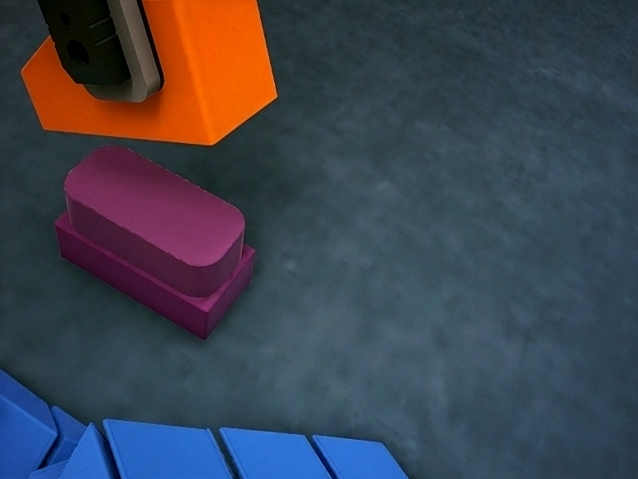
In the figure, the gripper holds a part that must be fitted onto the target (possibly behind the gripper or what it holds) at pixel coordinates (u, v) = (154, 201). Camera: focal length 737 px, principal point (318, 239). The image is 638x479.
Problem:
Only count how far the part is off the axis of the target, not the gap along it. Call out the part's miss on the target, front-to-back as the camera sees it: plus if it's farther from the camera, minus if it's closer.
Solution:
-1.3 mm

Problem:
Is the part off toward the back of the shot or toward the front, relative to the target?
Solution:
Toward the front

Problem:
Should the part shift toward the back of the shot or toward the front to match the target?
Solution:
Toward the back

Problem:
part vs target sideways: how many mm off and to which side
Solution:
1.6 mm, right

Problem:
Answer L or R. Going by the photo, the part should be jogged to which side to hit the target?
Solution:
L

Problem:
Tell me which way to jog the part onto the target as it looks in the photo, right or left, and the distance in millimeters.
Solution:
Left, 1.6 millimeters

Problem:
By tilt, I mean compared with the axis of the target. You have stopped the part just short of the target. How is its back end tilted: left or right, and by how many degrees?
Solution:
Left, 15.2°

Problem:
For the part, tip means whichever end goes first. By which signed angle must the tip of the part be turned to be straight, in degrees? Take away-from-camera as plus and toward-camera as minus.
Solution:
+23.6°

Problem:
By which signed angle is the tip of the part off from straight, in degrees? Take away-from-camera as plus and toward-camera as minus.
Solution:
-23.6°

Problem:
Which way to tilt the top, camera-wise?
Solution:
Toward the camera.
